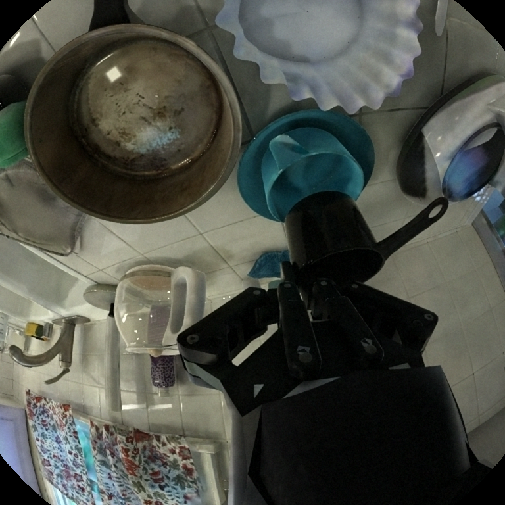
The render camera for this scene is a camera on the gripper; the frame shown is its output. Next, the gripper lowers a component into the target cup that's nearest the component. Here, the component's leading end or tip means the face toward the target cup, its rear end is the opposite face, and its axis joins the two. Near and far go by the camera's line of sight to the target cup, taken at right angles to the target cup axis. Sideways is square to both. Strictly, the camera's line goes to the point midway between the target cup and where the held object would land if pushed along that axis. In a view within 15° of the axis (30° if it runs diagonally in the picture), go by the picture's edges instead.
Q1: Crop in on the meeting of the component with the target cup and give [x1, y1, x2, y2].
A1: [220, 120, 430, 330]
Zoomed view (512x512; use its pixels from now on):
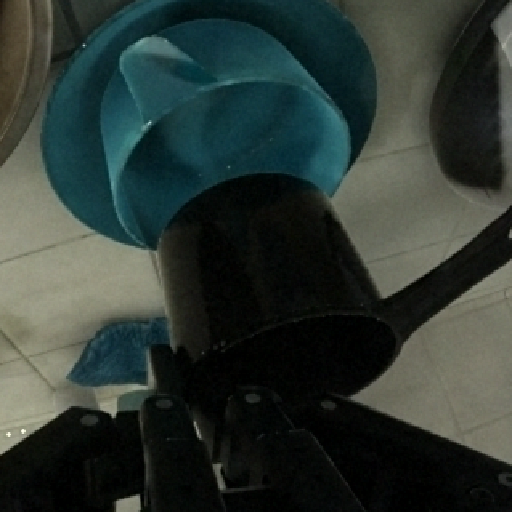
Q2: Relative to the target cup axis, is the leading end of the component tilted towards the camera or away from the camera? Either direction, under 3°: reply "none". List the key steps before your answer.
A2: If it were straight, the component would be seen about 55° from end-on
It's seen about 51° from end-on
Its rear end leans 55 - 51 = 4° towards the camera, so its leading end points away from the camera
So: Away
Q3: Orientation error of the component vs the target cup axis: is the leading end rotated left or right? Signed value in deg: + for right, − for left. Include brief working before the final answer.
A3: Leading end at [246, 237]
50 mm back along its center line: [284, 351]
If it were straight, that would be at [290, 353]
The difference has a component of 4.5 px left
At about 2.99 px/mm, that's 4.5 / 2.99 = 1.5 mm
Its rear end leans asin(1.5 / 50) = 2° that way, so its leading end points right
So: 2
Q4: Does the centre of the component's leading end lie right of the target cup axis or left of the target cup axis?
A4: Left
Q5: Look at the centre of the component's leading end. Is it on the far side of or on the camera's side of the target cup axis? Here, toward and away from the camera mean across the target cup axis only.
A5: Far side
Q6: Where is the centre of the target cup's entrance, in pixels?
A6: [238, 182]
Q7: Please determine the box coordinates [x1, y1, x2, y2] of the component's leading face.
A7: [158, 168, 329, 291]
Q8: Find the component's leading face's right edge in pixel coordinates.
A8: [329, 206]
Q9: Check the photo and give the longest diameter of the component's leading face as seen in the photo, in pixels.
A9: 178
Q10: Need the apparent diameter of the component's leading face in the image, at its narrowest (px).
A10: 114
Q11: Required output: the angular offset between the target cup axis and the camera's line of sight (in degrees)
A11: 49
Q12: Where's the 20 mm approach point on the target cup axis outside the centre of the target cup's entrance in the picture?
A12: [256, 221]
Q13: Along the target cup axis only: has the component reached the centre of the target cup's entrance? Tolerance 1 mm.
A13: No
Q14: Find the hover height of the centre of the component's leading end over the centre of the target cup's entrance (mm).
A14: 14.3
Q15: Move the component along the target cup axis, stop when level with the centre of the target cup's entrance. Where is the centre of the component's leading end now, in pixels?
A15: [234, 210]
